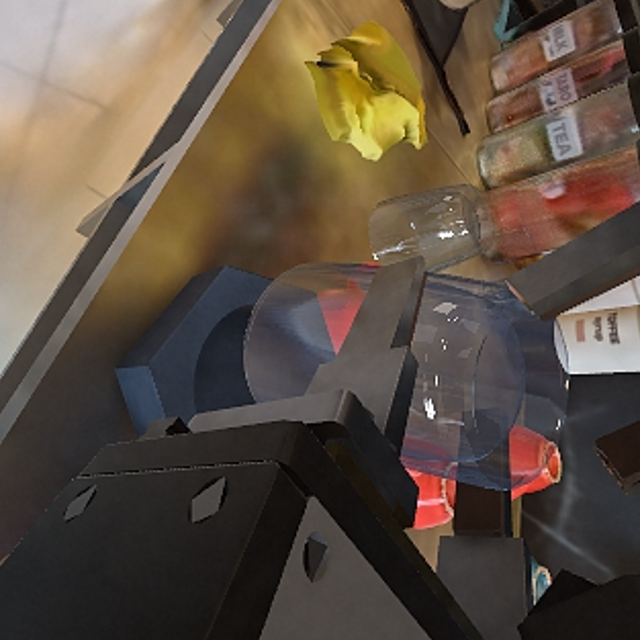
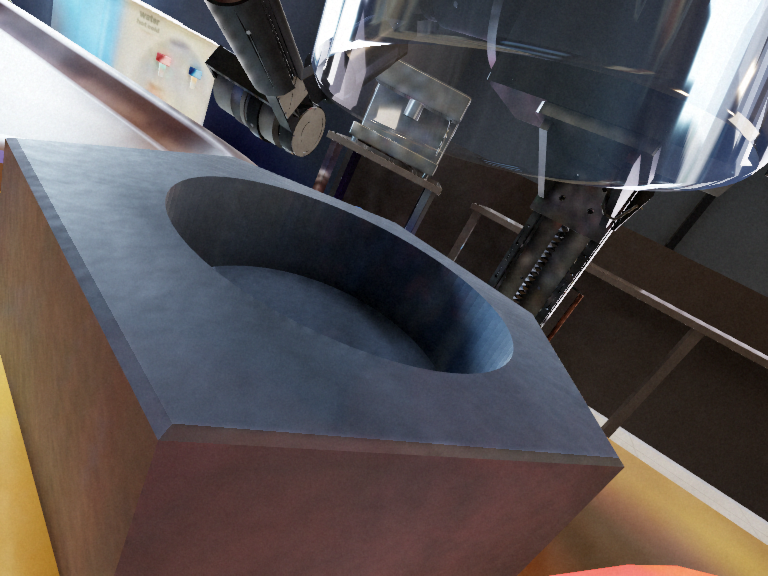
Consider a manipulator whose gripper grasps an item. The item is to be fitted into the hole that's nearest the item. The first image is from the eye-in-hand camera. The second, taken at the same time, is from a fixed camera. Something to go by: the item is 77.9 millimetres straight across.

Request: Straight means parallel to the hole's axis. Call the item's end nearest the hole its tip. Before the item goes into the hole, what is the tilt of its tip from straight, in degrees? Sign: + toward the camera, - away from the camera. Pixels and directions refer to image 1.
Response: -8°
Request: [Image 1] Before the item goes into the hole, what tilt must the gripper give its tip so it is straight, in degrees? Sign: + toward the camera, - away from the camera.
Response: +8°
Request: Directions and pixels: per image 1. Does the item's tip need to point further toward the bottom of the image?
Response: Yes
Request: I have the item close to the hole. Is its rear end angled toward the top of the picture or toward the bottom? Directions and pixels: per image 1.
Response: Bottom
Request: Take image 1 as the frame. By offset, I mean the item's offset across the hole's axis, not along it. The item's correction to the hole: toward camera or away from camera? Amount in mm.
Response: Toward camera, 4 mm.
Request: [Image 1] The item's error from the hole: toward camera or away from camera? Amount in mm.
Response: Away from camera, 4 mm.
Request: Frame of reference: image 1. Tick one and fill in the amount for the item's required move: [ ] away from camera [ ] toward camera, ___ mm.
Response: Toward camera, 4 mm
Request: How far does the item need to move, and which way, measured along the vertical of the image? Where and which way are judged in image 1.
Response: 16 mm toward the bottom
